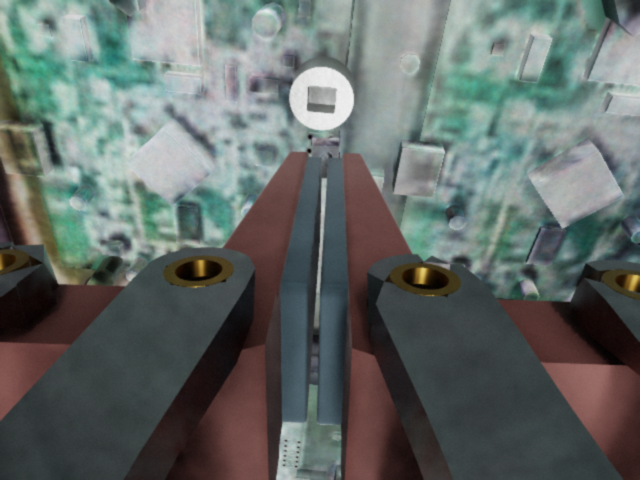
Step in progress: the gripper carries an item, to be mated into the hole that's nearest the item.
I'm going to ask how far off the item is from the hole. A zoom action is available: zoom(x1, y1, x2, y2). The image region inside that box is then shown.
zoom(270, 60, 390, 180)
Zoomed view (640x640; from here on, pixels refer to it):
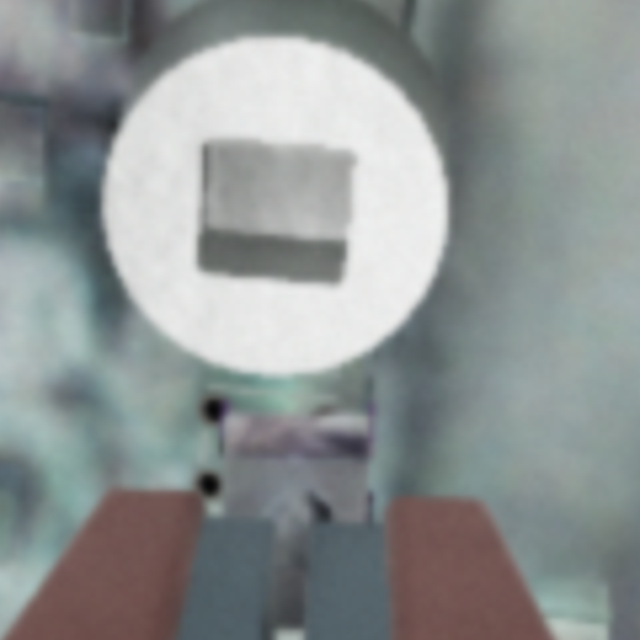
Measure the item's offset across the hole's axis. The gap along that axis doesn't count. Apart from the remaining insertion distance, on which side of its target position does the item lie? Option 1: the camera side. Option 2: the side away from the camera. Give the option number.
2
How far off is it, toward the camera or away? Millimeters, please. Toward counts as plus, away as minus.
-3.1 mm
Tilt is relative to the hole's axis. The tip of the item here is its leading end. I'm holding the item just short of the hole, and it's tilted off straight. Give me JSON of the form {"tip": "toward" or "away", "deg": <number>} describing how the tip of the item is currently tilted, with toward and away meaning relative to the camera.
{"tip": "toward", "deg": 9}
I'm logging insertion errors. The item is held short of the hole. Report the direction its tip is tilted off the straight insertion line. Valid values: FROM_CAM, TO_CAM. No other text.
TO_CAM
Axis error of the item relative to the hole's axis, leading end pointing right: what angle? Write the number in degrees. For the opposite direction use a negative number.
-2
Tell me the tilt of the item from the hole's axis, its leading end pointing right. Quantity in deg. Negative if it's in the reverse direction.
-2
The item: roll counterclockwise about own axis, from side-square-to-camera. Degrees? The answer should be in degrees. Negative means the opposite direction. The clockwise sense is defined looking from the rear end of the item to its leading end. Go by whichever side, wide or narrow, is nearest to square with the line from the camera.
2
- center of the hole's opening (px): (274, 212)
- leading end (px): (298, 454)
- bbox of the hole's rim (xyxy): [195, 135, 356, 286]
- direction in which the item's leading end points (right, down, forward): [0.04, -0.70, 0.72]
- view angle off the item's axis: 33 deg
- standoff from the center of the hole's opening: 20.5 mm
